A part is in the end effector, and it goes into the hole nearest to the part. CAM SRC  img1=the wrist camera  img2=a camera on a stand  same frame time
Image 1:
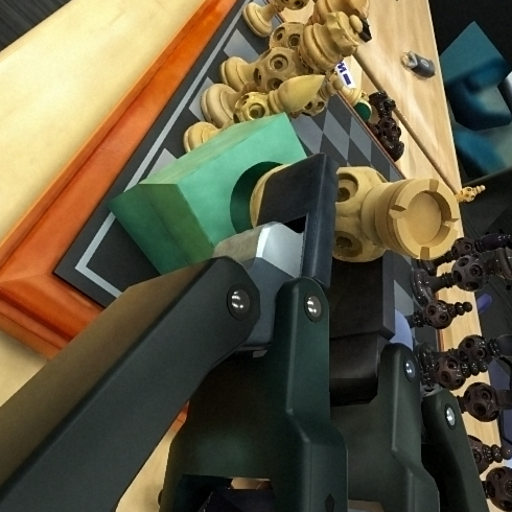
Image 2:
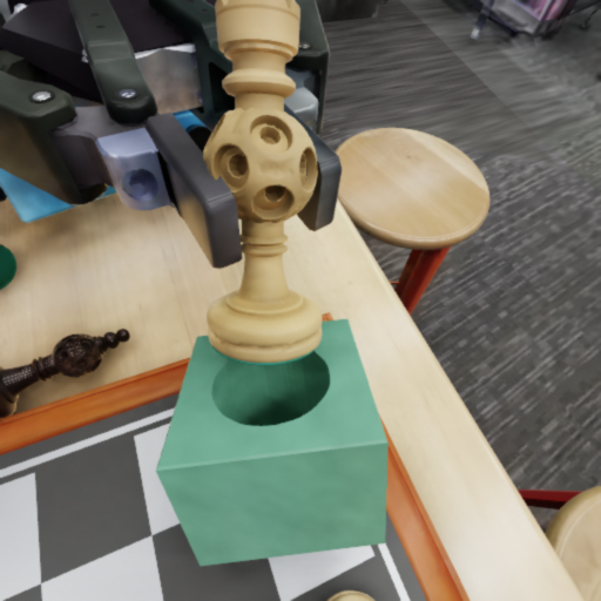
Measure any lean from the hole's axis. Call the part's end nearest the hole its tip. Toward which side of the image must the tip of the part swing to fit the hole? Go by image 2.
Right
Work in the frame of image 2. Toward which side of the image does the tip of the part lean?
Left
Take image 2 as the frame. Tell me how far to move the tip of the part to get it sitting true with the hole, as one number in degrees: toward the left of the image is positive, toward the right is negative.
-8.3°
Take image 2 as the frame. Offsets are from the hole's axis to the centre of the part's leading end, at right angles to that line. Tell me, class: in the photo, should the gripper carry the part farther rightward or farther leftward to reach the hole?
It should carry it farther leftward.
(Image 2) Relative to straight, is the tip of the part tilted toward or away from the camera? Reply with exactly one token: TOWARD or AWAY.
TOWARD
